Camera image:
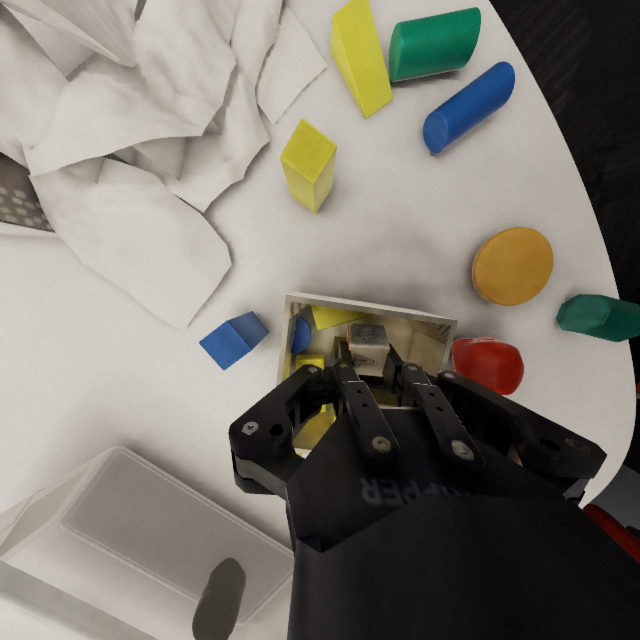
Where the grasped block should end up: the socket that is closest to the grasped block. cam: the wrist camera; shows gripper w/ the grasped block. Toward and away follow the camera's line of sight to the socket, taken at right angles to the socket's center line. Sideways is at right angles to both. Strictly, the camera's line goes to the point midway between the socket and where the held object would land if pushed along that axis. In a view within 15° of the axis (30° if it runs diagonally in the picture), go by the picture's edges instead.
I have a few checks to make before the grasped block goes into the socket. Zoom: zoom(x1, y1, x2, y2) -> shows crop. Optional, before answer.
zoom(310, 300, 410, 400)
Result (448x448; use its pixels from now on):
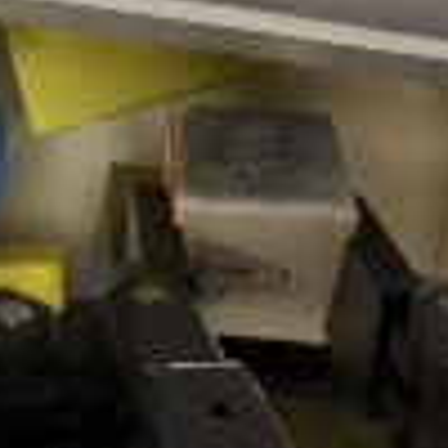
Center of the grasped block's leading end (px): [235, 279]
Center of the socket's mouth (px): [230, 296]
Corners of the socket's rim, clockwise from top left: [146, 220], [301, 237], [327, 383], [149, 363]
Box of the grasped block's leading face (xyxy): [157, 221, 326, 346]
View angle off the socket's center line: 38 degrees
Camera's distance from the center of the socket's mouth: 18.5 cm
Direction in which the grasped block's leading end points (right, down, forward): [-0.02, 0.84, 0.54]
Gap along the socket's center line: 5 mm
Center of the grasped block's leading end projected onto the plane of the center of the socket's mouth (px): [229, 293]

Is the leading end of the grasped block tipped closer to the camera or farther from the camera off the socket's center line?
Closer

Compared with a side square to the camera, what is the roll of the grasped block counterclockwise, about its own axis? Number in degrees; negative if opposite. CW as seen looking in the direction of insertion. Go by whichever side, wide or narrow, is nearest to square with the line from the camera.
11

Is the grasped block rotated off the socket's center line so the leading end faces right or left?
Right

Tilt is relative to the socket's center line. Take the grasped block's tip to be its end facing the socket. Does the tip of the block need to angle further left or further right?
Further left

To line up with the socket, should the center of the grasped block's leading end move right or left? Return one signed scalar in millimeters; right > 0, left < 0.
0

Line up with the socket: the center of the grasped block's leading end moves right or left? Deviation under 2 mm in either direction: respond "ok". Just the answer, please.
ok

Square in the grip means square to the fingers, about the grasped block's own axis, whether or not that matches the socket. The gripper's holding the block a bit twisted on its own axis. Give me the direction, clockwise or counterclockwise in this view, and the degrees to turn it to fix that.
Counterclockwise, 3°

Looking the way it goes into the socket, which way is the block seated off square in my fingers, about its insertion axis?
Clockwise
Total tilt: 11 degrees
